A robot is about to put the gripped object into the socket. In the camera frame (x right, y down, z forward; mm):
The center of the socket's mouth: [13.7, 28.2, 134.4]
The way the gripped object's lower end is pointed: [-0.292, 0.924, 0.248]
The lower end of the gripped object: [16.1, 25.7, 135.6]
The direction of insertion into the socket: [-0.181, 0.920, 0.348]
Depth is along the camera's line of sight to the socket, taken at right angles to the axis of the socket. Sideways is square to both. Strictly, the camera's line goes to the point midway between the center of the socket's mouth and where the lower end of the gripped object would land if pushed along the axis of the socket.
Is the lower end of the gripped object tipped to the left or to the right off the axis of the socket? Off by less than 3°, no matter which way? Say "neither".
Left
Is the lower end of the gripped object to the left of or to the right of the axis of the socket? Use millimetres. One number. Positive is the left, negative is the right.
-1.6
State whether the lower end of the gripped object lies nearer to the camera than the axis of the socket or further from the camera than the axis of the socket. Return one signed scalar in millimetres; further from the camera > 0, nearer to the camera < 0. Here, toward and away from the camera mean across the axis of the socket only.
2.4
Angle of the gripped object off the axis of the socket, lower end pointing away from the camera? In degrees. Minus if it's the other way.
-7
